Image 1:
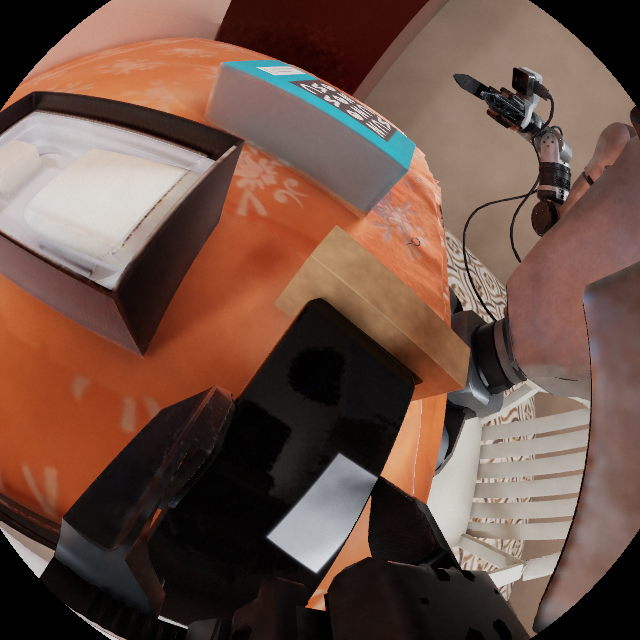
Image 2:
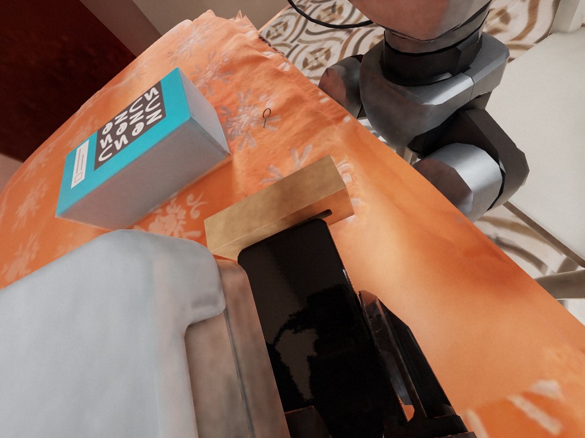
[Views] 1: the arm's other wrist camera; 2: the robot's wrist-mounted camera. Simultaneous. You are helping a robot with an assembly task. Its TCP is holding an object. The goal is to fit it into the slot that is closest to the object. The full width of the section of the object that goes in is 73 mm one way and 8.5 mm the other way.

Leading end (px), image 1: (368, 341)
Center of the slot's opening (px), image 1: (371, 346)
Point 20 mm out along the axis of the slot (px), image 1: (357, 378)
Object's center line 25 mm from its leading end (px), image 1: (347, 381)
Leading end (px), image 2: (278, 235)
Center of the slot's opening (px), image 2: (285, 232)
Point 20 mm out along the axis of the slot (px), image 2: (293, 256)
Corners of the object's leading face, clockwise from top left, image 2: (238, 250), (318, 215), (320, 219), (244, 252)
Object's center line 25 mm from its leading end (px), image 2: (288, 267)
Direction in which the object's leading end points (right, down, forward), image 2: [-0.30, -0.87, 0.40]
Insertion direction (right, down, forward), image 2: [-0.30, -0.84, 0.45]
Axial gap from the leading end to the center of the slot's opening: 0.001 m
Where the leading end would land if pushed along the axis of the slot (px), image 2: (278, 233)
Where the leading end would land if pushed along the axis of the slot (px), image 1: (369, 339)
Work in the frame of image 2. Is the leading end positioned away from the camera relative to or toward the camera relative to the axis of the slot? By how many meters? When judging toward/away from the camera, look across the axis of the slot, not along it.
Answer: 0.002 m toward
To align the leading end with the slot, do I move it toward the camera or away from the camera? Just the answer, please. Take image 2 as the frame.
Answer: Away
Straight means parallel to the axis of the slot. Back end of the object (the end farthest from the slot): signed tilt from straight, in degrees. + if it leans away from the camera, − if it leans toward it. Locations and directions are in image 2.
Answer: 3.2°
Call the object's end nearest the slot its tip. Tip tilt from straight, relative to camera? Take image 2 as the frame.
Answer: 3.2° toward the camera.
